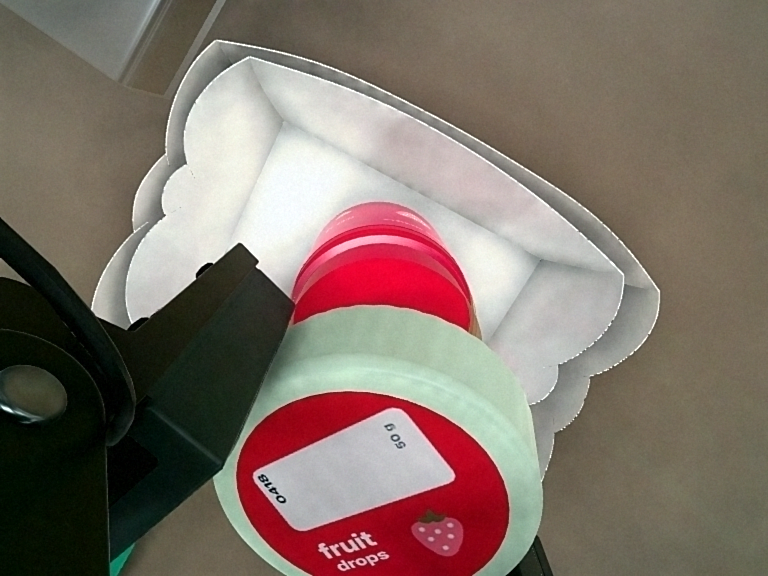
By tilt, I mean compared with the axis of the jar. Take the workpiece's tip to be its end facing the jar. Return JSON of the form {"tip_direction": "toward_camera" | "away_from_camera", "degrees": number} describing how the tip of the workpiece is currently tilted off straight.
{"tip_direction": "toward_camera", "degrees": 8}
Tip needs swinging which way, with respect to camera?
Away from the camera.
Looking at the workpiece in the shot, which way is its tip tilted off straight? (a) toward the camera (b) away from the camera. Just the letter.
a
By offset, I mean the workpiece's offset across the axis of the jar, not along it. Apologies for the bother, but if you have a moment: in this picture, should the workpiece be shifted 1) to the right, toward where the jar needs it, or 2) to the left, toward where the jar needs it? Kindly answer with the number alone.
1
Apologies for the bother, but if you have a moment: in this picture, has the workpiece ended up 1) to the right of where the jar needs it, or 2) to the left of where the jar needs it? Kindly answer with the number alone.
2
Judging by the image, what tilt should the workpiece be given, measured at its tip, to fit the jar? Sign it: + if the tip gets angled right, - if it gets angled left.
-11°
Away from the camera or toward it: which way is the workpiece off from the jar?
away
